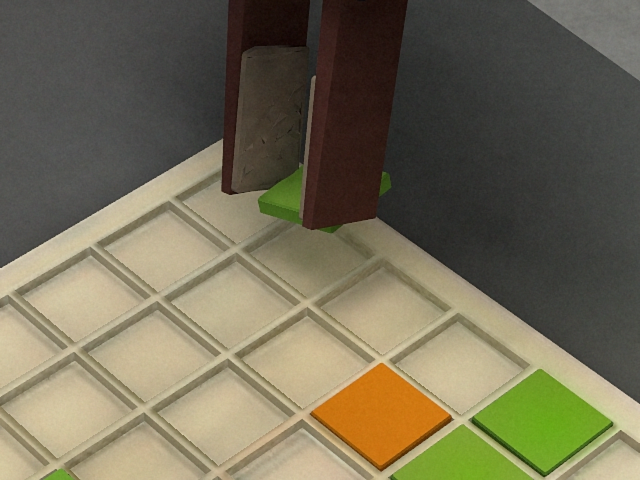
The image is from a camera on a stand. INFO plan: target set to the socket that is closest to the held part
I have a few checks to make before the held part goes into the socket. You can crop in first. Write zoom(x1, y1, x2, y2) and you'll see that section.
zoom(170, 80, 430, 340)
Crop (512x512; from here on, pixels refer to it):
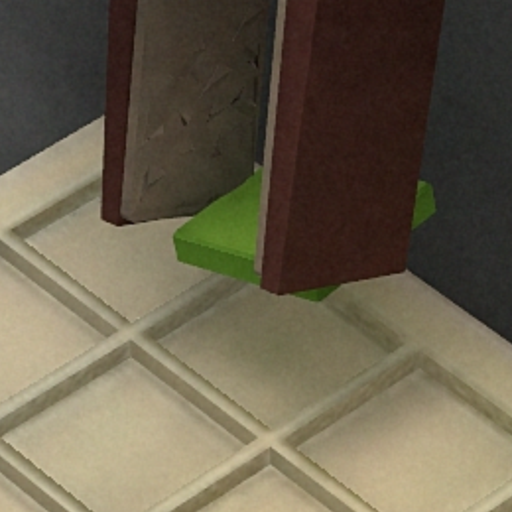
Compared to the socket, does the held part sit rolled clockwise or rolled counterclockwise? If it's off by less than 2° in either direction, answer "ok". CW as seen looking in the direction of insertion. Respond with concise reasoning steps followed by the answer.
Across its bottom, its midline runs from (246, 281) to (365, 190)
Matched to the socket, that would run from (236, 277) to (375, 193)
So it's rolled about 9° counterclockwise
Answer: counterclockwise
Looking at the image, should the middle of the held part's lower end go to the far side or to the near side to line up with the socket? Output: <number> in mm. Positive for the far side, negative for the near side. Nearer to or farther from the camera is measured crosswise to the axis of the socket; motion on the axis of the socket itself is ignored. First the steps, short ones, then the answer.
Bottom at (306, 235), socket at (275, 336)
Gap along the axis ≈ 19.3 mm
Pushed straight in, it lands at (305, 335)
Its miss has a component of 1.6 px to the far side
Scale that way ≈ 4.93 px/mm
Offset = 1.6 / 4.93 = 0.3 mm
Answer: -0.3
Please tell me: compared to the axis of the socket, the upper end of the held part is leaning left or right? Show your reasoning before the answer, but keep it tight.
Bottom at (306, 235)
10 mm back along its center line: (294, 173)
If it were straight, that would be at (307, 181)
The difference has a component of 12.9 px left
At about 7.3 px/mm, that's 12.9 / 7.3 = 1.8 mm
Its upper end leans asin(1.8 / 10) = 10° that way, so its bottom points right
Answer: left
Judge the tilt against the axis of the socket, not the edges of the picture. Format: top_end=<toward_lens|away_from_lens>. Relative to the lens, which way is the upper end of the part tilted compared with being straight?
top_end=away_from_lens
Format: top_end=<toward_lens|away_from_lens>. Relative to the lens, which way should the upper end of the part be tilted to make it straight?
top_end=toward_lens
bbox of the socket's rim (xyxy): [142, 245, 409, 431]
